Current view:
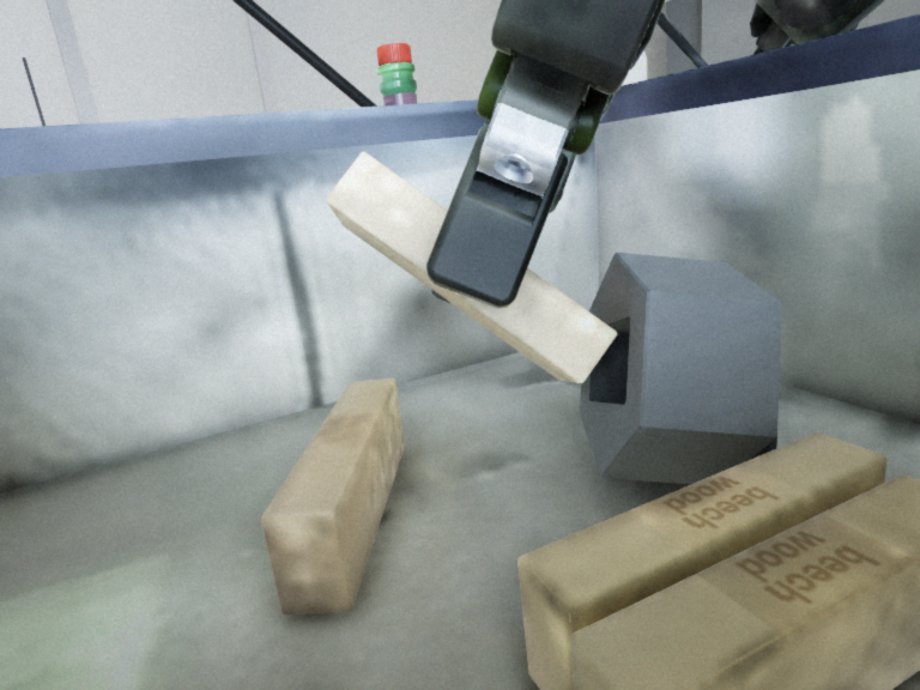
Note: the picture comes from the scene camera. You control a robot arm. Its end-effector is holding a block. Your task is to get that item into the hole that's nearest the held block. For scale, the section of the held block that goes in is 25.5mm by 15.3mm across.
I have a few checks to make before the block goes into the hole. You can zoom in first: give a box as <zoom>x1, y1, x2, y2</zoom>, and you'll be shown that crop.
<zoom>250, 40, 750, 540</zoom>
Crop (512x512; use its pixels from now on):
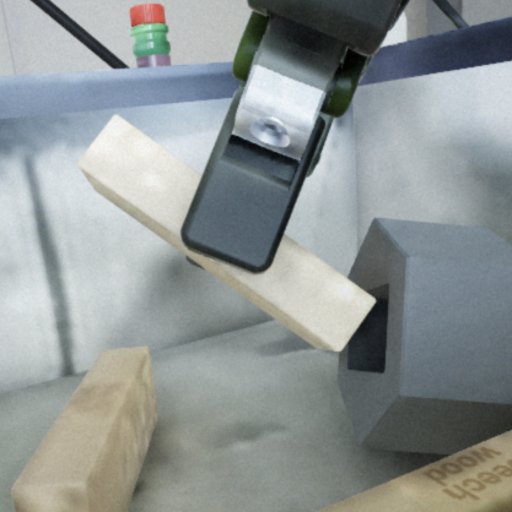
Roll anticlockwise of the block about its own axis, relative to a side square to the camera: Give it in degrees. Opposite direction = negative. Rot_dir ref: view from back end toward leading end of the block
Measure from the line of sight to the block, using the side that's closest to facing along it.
+10
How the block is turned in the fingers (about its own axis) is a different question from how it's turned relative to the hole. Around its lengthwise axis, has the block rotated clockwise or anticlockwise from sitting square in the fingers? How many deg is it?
anticlockwise, 1°
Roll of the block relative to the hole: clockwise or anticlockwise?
clockwise
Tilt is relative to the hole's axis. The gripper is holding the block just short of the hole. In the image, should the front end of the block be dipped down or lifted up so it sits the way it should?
up
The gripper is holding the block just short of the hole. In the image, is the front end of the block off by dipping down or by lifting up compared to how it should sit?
down
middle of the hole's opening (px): [366, 330]
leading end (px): [345, 327]
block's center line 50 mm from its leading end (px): [184, 209]
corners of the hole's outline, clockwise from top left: [351, 296], [389, 282], [384, 373], [346, 370]
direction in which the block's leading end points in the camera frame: [0.81, 0.59, 0.00]
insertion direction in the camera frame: [1.00, 0.08, 0.04]
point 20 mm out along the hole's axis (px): [287, 324]
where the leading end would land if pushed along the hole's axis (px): [366, 329]
